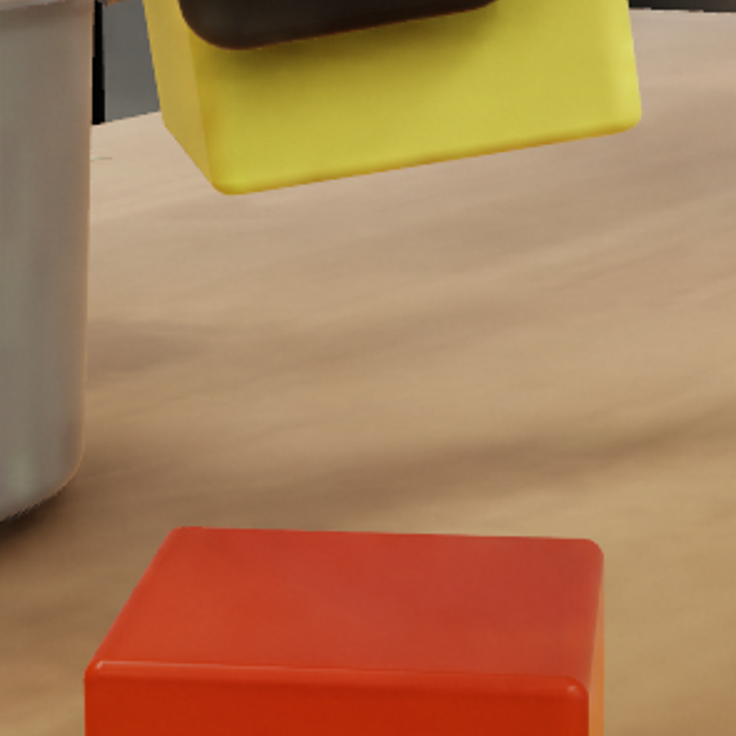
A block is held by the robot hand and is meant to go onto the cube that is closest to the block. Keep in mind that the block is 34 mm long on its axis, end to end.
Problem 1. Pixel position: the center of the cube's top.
(356, 593)

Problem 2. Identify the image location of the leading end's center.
(389, 134)

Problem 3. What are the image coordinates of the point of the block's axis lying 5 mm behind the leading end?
(379, 64)

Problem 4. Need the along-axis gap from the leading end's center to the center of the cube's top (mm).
31

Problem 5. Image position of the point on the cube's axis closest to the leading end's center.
(347, 153)

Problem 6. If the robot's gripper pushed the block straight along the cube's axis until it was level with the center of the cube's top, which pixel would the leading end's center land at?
(397, 560)

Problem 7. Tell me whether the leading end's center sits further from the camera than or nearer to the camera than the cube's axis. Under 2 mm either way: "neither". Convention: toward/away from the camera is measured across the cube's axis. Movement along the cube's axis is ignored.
Further

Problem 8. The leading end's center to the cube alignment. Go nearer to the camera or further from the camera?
Nearer

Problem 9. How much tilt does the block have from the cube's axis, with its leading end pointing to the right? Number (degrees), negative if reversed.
7

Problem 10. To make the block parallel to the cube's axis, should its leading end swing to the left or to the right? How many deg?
7° left

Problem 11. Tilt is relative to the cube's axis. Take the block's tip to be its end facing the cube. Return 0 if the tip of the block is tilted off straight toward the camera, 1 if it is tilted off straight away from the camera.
1

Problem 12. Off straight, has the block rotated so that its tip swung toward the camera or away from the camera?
Away from the camera
